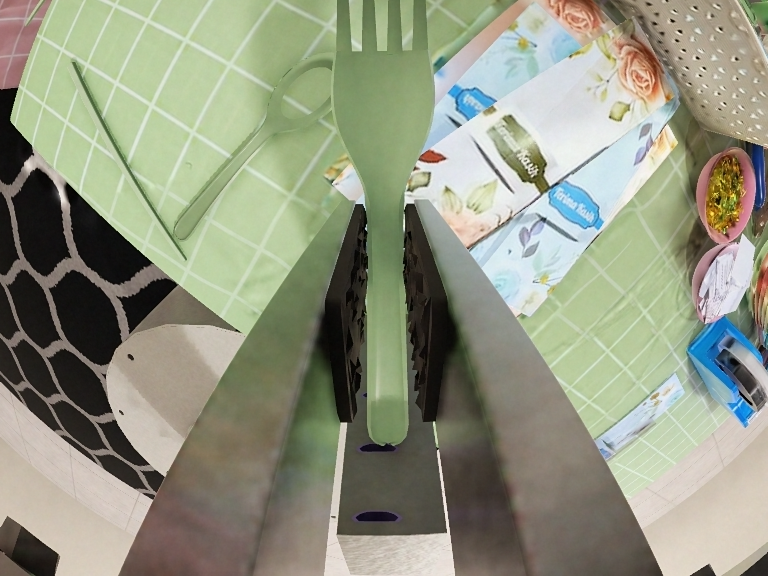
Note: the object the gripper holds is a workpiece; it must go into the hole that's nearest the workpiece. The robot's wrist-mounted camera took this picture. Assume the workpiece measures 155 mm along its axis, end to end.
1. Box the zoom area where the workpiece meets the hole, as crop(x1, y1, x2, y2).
crop(280, 280, 520, 520)
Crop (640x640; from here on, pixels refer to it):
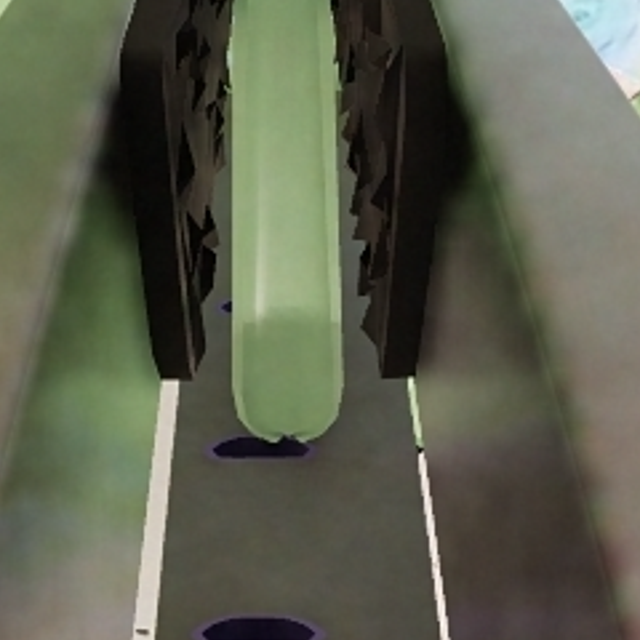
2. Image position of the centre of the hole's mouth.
(260, 447)
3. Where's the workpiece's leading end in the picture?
(288, 436)
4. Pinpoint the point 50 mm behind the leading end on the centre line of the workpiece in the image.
(285, 173)
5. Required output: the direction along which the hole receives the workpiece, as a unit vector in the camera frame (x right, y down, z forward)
[0.02, 0.89, 0.46]
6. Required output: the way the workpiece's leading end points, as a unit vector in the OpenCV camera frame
[0.01, 0.88, 0.47]
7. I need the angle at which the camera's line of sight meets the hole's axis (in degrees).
37°
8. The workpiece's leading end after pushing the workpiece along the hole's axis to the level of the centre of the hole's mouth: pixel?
(288, 495)
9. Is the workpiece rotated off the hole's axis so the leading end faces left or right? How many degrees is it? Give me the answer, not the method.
0°
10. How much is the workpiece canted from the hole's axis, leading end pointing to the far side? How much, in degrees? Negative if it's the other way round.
1
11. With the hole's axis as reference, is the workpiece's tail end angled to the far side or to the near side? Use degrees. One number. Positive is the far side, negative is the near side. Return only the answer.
-1
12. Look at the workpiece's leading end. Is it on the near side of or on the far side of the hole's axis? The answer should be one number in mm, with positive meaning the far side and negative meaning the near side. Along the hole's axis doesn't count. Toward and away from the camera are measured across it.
-10.2
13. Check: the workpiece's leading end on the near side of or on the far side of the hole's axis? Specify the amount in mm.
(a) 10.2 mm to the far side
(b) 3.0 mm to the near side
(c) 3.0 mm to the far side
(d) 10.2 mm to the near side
d
